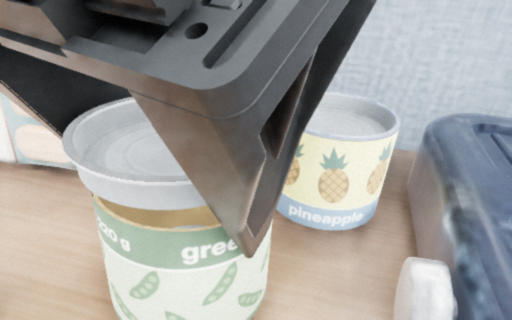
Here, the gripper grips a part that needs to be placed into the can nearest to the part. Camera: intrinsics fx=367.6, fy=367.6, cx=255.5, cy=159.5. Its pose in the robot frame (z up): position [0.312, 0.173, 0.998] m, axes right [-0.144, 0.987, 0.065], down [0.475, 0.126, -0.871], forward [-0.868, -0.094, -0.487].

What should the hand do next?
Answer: Move the part 0.39 cm right and 0.33 cm to the far side. Then slide it straight in.
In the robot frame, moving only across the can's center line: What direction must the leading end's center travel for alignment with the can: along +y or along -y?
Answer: +y
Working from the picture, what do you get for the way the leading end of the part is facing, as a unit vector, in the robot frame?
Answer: [0.00, 0.00, -1.00]
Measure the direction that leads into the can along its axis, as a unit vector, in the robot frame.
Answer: [0.00, 0.00, -1.00]
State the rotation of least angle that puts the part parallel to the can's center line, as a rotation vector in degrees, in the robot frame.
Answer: [0, 0, 0]
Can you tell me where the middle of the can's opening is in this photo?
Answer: (187, 172)
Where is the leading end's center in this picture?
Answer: (175, 156)
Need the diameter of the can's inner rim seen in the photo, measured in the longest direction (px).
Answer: 177 px
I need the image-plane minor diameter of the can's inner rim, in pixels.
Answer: 92 px
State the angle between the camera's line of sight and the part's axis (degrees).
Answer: 61 deg
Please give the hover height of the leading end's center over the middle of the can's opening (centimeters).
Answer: 0.84 cm
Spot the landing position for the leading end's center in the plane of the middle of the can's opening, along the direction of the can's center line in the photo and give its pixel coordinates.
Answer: (176, 178)
